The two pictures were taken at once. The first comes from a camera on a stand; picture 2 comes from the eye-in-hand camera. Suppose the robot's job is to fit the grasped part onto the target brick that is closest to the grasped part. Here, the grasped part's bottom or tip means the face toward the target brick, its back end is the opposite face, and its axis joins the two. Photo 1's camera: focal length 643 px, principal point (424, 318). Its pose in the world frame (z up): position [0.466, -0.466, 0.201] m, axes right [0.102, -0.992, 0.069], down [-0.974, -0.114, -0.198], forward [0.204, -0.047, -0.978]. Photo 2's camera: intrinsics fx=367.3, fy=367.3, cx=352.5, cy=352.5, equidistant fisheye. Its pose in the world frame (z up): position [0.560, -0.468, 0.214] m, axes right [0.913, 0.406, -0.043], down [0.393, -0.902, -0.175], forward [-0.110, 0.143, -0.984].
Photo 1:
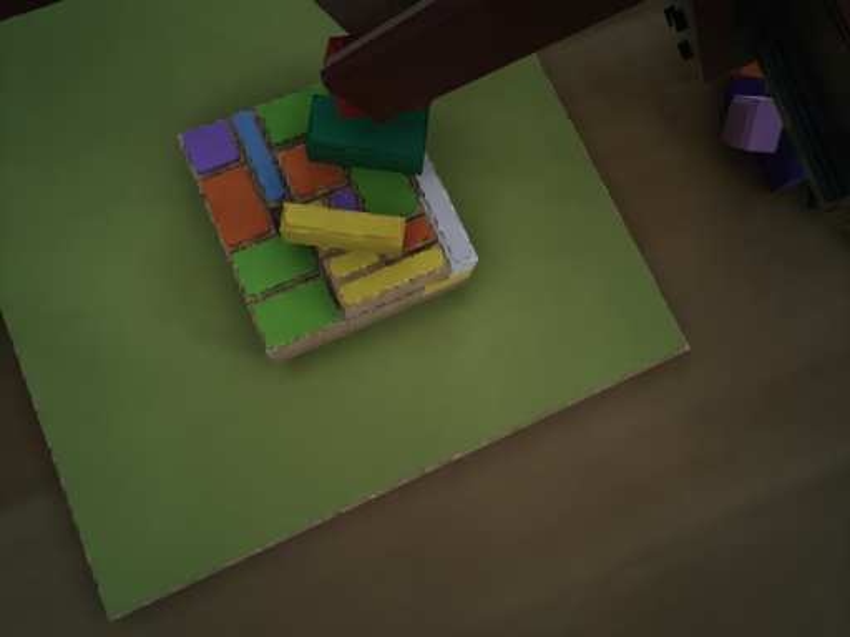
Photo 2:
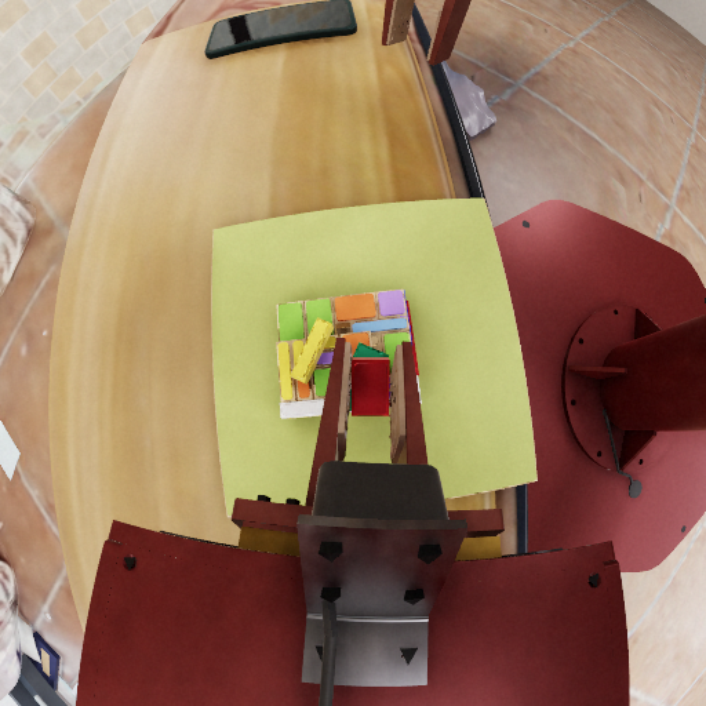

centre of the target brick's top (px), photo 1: (367, 124)
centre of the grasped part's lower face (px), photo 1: (376, 86)
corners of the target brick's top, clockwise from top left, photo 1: (315, 93), (426, 108), (420, 155), (308, 141)
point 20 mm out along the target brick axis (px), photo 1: (366, 82)
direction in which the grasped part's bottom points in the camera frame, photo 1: [-0.32, 0.28, 0.91]
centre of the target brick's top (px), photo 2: (360, 378)
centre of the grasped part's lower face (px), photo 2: (370, 384)
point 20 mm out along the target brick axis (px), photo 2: (359, 373)
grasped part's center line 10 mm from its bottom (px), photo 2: (370, 388)
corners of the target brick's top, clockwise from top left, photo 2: (360, 343), (386, 355), (361, 413), (334, 401)
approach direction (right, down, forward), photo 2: [0.04, 0.18, 0.98]
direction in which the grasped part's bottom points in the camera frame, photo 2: [0.03, -0.09, 1.00]
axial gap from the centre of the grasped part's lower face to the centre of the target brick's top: 9.8 mm
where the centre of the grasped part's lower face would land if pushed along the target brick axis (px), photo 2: (370, 386)
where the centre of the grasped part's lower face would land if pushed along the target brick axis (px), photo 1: (376, 106)
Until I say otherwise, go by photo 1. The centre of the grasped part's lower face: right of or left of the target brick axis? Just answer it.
right
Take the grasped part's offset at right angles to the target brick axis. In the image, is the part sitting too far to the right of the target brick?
Yes
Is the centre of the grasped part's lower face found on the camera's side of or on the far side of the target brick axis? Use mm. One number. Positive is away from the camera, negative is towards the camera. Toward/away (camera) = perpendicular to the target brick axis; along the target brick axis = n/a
5.2
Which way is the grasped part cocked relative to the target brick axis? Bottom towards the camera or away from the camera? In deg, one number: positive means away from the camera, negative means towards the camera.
-4.9
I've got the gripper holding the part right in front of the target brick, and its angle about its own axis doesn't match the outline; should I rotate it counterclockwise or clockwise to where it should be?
Rotate it 23.8° clockwise.
